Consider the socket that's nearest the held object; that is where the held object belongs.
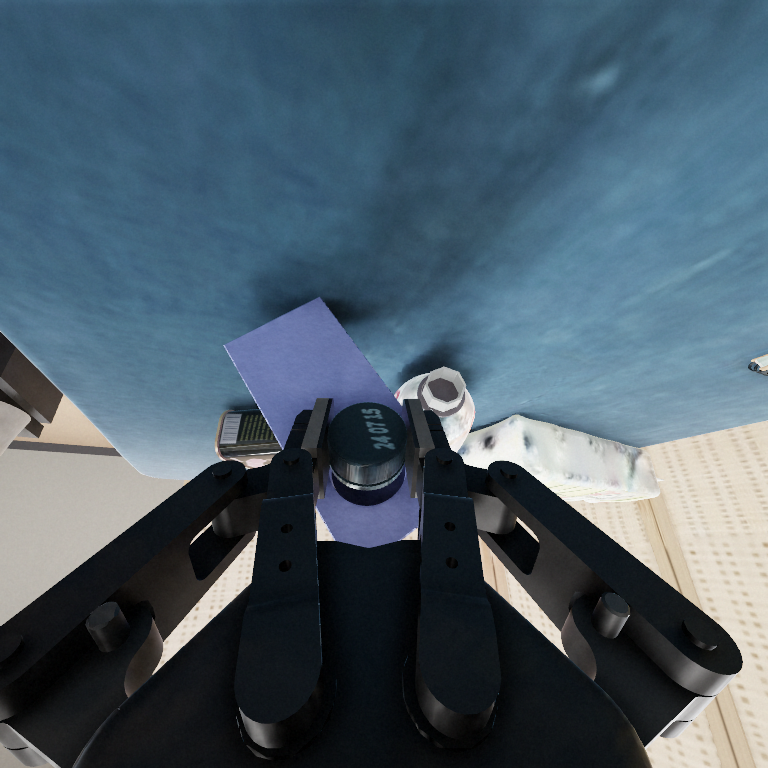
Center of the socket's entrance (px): [368, 464]
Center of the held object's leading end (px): [367, 455]
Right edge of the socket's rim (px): [407, 464]
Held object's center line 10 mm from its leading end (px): [368, 441]
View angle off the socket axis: 11.3°
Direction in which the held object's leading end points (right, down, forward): [-0.06, 0.70, 0.71]
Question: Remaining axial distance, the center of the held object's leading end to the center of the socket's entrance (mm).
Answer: Hard to tell from nearly end-on: probably 1 to 17 mm. A side view would settle it.
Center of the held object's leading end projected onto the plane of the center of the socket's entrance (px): [367, 460]
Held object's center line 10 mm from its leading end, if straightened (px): [366, 450]
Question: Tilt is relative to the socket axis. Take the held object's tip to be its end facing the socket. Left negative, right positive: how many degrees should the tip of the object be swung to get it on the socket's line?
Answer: 2.2°
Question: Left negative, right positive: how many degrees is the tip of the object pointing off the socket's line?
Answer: -2.2°
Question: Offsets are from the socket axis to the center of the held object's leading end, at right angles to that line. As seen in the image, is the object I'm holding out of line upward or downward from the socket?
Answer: upward
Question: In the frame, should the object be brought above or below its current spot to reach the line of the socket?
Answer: Below
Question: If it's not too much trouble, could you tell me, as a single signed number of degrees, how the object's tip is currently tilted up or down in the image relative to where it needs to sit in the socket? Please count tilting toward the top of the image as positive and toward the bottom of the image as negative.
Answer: -20.3°
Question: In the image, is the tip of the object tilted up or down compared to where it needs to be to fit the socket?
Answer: down
